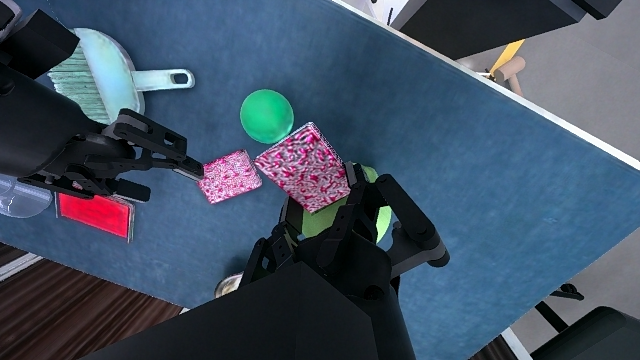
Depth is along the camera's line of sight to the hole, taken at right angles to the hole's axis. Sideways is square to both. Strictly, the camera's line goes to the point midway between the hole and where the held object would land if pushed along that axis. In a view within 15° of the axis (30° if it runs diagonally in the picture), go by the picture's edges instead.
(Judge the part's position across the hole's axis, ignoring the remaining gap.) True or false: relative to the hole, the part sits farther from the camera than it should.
False
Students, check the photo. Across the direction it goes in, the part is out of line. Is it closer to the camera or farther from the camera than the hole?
Closer
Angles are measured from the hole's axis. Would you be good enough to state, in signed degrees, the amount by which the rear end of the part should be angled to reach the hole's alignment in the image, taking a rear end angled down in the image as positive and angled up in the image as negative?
+3°
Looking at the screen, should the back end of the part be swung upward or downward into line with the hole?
downward
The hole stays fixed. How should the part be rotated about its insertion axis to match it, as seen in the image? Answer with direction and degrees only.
counterclockwise 3 degrees
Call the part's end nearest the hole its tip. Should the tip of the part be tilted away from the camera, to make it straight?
Yes
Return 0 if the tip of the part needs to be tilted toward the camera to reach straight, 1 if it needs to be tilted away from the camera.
1
